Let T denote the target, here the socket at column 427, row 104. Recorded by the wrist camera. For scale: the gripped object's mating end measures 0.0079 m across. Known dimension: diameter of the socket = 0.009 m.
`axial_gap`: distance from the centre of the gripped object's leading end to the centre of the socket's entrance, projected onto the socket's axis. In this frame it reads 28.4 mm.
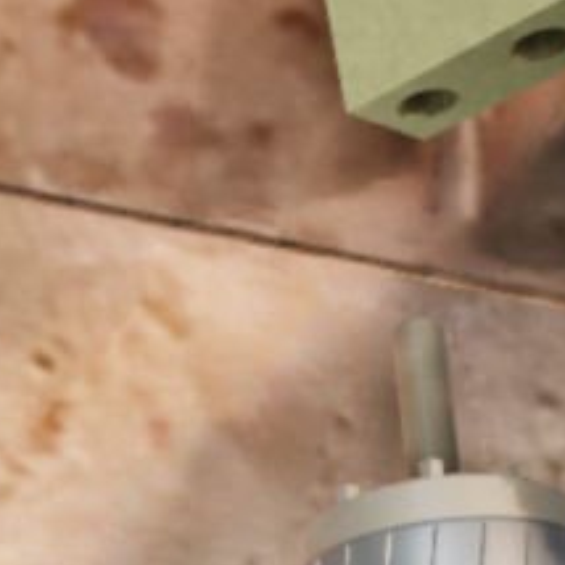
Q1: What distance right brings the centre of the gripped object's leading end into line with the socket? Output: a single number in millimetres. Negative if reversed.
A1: 7.3
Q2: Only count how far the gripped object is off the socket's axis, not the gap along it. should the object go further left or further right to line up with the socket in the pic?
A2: further right
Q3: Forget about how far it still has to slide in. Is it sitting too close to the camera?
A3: No
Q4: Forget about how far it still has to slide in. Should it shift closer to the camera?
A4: Yes
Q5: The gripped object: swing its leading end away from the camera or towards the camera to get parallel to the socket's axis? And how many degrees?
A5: Towards, 17°
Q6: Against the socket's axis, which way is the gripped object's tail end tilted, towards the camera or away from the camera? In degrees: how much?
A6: Towards, 17°
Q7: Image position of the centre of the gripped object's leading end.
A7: x=417, y=327
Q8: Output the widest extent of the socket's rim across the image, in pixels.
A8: 64 px
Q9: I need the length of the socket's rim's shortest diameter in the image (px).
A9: 26 px
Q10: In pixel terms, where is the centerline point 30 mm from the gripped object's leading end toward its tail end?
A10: x=438, y=509
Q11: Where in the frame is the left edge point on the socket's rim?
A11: x=396, y=110
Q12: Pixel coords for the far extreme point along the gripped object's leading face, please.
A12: x=420, y=340
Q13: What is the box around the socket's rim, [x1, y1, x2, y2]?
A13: [396, 89, 458, 118]
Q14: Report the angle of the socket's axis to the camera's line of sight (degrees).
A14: 68°
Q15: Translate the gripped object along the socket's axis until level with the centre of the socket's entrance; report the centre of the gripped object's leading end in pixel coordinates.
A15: x=383, y=140
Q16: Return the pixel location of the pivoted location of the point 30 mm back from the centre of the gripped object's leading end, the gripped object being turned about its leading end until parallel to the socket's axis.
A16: x=452, y=520
